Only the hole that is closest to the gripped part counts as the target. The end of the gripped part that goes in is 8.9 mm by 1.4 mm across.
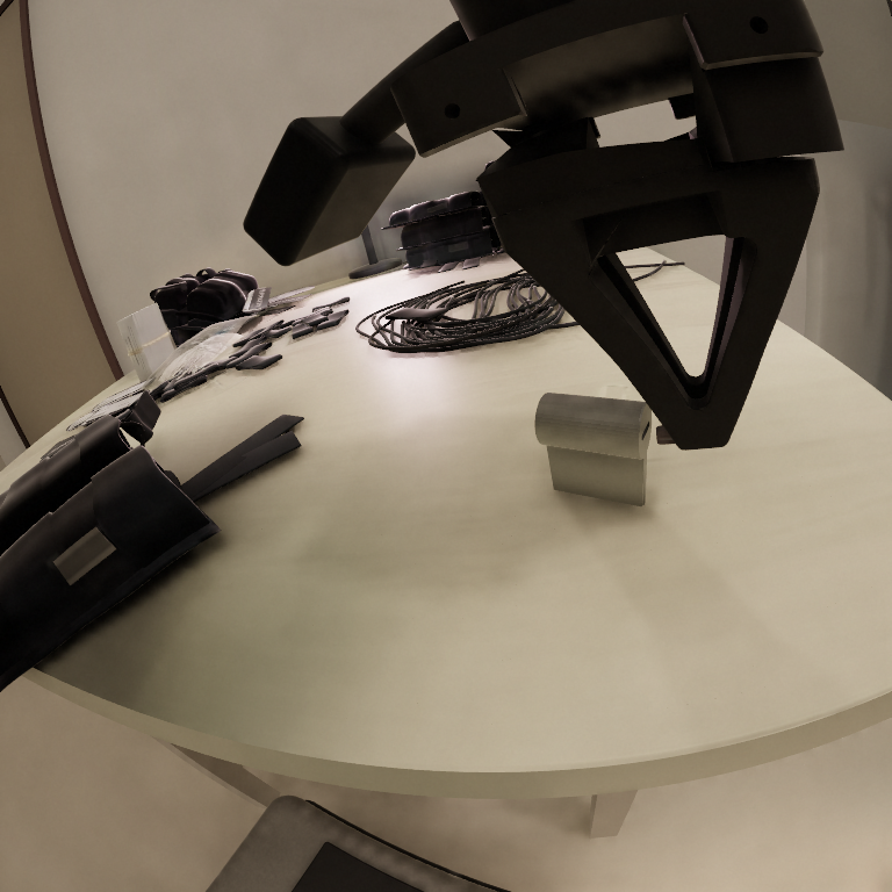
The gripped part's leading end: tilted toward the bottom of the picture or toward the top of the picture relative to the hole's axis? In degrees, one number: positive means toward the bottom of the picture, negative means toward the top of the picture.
12

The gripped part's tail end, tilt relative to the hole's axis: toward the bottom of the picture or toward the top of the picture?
up

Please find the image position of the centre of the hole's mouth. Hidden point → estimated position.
(645, 430)

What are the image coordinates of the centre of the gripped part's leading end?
(656, 435)

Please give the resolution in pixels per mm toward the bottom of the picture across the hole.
3.3

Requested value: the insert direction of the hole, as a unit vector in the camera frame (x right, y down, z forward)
[-0.79, -0.13, 0.59]

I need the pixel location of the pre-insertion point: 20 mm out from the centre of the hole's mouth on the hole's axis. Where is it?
(709, 439)

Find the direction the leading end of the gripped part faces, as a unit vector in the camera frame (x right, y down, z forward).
[-0.85, 0.08, 0.52]

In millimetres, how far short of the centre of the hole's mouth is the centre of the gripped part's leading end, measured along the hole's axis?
3.7 mm

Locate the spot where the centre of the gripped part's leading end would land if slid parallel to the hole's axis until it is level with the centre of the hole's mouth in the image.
(644, 433)

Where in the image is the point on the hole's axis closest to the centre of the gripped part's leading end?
(657, 432)

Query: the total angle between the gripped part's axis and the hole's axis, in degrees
13
